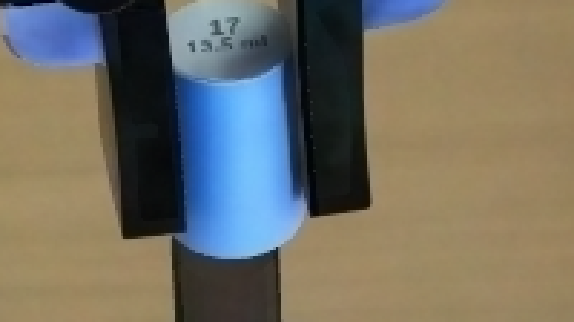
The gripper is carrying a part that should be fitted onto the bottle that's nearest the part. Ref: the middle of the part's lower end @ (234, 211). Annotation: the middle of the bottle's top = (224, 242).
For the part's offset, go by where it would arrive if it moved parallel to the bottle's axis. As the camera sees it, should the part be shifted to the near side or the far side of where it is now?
the near side
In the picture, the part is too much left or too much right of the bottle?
Too much right
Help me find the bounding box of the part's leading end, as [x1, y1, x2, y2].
[164, 165, 305, 259]
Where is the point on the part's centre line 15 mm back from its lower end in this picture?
(229, 118)
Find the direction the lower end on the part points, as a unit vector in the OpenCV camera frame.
[0.05, 0.76, 0.65]
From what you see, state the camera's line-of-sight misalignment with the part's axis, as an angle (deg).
48.2
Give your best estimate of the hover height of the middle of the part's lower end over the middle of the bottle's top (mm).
1.3
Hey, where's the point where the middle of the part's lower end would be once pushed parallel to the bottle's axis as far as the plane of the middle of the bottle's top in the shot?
(234, 219)
